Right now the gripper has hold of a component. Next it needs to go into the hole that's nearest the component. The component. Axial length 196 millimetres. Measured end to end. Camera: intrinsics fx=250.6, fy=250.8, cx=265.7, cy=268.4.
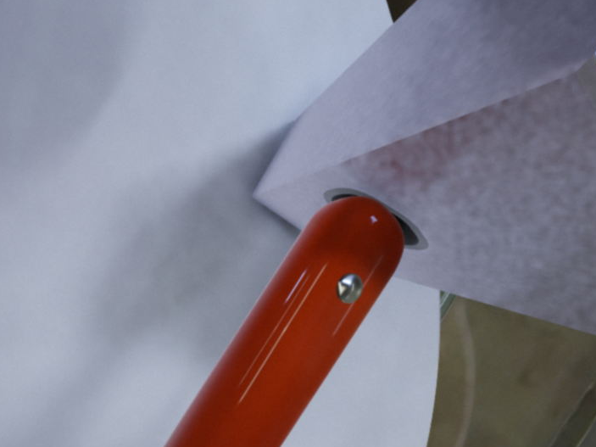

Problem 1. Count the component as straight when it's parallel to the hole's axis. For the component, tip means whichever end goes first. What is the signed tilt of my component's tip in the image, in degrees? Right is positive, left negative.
2°
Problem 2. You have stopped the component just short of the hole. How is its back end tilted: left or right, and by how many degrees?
Left, 2°
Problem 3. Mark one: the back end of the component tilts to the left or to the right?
left
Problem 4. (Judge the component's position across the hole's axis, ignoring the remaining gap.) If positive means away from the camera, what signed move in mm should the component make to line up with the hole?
+16.6 mm
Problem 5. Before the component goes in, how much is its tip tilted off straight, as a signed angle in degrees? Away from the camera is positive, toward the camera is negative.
+7°
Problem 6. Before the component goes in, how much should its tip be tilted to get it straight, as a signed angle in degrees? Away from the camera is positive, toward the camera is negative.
-7°
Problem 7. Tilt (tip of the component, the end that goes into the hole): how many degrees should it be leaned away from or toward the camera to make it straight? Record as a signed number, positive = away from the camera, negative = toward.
-7°
